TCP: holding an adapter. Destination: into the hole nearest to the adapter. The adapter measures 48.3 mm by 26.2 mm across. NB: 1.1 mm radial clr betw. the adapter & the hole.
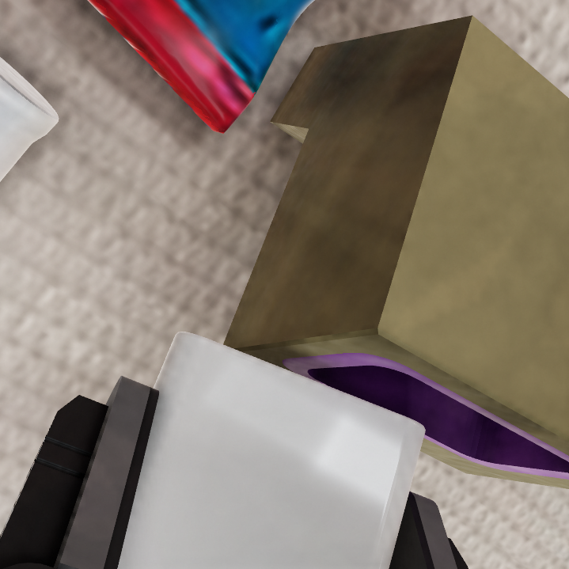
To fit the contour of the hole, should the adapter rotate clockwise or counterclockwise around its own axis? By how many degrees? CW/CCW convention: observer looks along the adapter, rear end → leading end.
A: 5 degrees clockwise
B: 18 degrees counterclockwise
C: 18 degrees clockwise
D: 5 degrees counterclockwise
C

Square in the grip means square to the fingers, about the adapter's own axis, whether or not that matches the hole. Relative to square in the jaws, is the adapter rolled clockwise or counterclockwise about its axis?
counterclockwise

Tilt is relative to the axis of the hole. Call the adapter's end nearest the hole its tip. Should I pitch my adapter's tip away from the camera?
Yes.

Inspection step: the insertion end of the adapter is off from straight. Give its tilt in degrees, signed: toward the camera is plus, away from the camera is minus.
3°

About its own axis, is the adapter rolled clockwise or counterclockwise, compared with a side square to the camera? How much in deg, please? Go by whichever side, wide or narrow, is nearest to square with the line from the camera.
clockwise, 10 degrees

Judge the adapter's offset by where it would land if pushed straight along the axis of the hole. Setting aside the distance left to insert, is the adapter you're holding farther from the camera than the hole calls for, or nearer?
Nearer

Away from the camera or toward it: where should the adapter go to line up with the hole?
Away from it

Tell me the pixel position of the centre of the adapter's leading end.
[292, 384]

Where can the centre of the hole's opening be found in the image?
[441, 421]

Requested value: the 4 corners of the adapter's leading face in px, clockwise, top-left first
[178, 325], [436, 427], [383, 429], [173, 347]

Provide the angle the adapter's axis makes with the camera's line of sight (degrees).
81 degrees

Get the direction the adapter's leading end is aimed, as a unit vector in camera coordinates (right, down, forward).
[0.34, -0.89, 0.31]

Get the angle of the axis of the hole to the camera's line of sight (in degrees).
77 degrees

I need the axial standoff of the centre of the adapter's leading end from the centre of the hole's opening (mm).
3 mm

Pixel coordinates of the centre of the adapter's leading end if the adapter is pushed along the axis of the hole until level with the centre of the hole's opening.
[297, 369]
